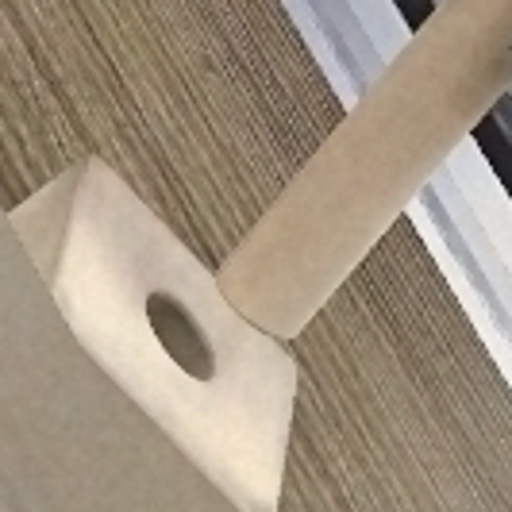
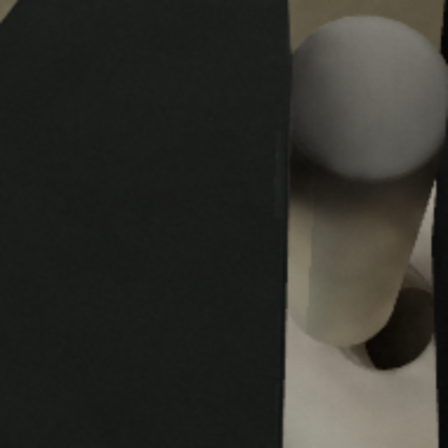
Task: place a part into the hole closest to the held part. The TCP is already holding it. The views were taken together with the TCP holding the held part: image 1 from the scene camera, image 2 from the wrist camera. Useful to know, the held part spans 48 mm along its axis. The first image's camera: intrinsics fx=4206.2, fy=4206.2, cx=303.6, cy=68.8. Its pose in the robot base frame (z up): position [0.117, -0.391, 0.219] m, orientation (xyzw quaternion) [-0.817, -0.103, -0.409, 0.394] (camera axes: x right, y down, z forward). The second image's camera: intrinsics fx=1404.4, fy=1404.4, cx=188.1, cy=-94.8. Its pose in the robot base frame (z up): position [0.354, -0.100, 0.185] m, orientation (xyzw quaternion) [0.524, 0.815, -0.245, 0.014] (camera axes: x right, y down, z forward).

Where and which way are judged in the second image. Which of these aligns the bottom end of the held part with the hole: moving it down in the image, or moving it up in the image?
Down
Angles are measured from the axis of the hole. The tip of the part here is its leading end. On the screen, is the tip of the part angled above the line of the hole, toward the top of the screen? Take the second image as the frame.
No
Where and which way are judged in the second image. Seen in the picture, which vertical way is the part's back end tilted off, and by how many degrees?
Up, 4°
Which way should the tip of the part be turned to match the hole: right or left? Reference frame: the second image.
Right
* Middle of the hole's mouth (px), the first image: (183, 334)
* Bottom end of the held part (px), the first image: (253, 306)
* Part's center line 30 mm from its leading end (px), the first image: (458, 64)
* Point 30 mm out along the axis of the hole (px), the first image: (432, 154)
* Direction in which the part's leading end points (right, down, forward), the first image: [-0.61, 0.73, 0.32]
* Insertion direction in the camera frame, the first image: [-0.75, 0.56, 0.36]
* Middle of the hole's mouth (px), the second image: (381, 313)
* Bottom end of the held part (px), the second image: (338, 289)
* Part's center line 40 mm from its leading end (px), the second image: (360, 139)
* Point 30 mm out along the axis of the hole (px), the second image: (310, 255)
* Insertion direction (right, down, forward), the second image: [0.28, 0.39, 0.88]
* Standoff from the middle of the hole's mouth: 8.1 mm
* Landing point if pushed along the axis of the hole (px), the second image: (356, 302)
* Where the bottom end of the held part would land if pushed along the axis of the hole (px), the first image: (187, 353)
